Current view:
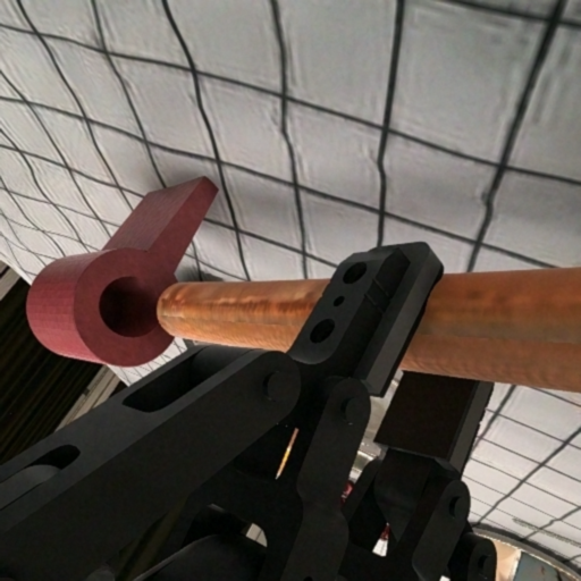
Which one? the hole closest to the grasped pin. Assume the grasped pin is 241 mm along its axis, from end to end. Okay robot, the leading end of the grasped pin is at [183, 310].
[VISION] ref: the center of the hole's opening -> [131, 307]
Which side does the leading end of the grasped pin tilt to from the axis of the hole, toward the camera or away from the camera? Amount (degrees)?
4° away
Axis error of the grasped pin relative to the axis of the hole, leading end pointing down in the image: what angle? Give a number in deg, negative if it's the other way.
-1
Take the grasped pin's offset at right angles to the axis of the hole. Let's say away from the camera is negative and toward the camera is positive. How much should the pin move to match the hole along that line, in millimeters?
+19 mm
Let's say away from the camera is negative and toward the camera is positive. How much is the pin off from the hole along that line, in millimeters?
-19 mm
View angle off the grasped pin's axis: 27°
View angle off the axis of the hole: 27°
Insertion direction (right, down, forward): [-0.67, 0.01, 0.74]
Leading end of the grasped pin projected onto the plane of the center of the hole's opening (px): [172, 309]
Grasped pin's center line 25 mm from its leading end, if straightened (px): [217, 311]
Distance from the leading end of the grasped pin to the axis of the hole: 19 mm
